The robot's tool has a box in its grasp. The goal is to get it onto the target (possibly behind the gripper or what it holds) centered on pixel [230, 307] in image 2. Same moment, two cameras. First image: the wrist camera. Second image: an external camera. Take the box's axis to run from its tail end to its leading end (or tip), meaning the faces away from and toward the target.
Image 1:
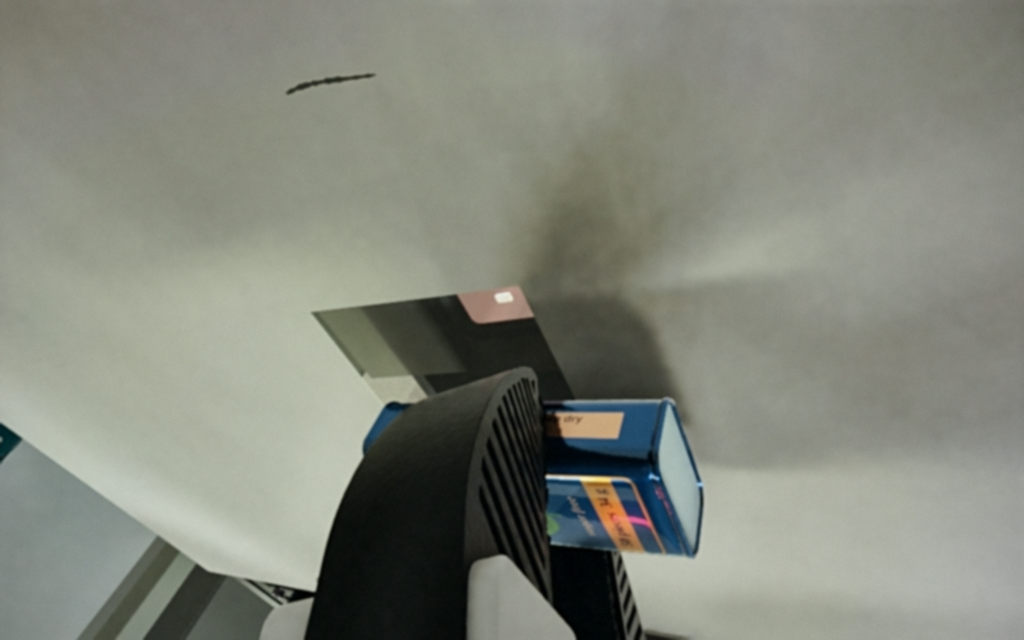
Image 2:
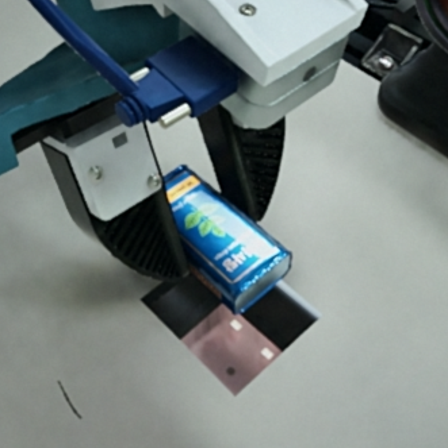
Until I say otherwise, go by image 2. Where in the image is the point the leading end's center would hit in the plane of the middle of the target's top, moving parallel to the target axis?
(210, 260)
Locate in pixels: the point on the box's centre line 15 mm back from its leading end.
(208, 230)
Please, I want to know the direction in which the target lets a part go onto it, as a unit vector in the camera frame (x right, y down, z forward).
[-0.03, 0.63, 0.78]
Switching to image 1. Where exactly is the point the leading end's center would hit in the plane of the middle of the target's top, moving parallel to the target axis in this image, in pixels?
(552, 402)
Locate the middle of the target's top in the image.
(453, 378)
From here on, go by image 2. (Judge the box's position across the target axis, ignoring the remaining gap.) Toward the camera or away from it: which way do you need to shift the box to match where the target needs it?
Toward
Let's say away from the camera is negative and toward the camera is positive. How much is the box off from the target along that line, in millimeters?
-29 mm
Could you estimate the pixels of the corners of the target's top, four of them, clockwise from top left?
(138, 299), (226, 232), (324, 315), (235, 397)
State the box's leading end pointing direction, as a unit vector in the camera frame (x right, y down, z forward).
[-0.03, 0.62, 0.78]
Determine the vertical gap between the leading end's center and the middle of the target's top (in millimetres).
13
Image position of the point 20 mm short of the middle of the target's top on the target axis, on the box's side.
(230, 286)
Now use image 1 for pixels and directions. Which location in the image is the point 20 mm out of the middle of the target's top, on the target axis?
(425, 432)
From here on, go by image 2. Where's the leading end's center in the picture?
(209, 247)
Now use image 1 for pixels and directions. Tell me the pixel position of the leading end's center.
(540, 439)
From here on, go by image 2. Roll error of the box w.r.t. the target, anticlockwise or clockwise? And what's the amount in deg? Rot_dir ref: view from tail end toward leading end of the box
0°
